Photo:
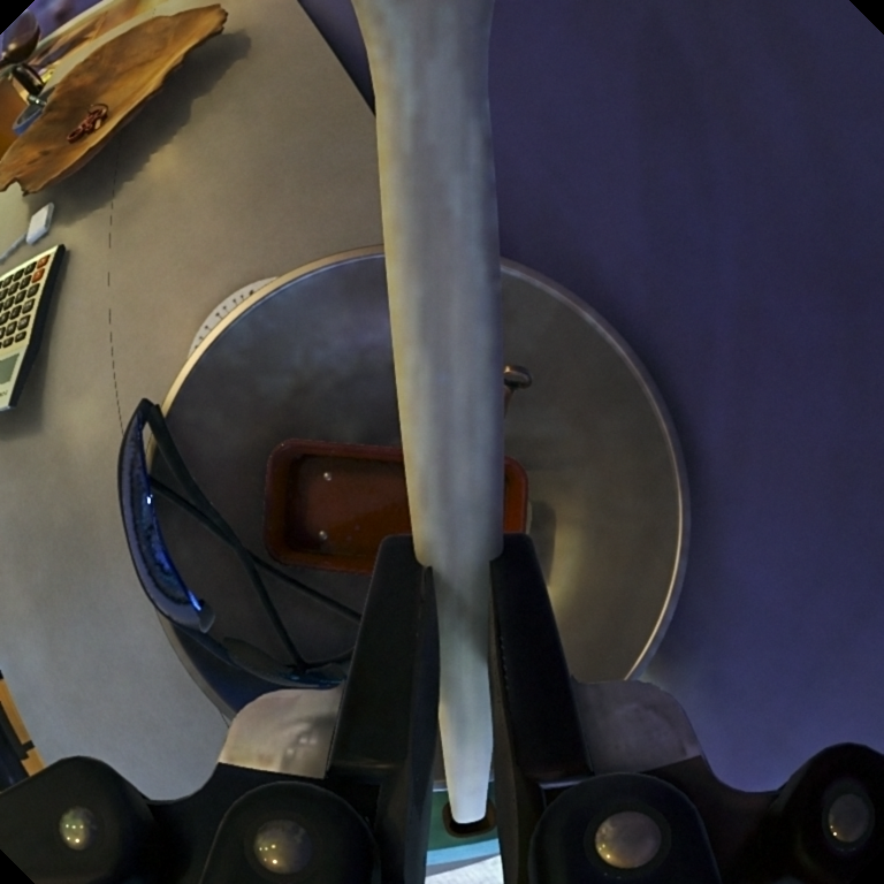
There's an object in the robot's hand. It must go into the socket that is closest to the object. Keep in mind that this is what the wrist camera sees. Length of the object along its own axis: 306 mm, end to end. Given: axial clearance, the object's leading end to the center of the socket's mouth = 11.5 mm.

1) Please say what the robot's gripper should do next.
It's lined up and straight, so slide it straight in.
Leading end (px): (468, 812)
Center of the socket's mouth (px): (469, 816)
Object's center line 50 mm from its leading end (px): (465, 758)
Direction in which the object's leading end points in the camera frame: [0.06, 0.93, 0.36]
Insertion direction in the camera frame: [0.05, 0.92, 0.38]
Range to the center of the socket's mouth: 17.4 cm
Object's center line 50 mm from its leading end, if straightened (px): (467, 761)
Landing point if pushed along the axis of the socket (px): (468, 819)
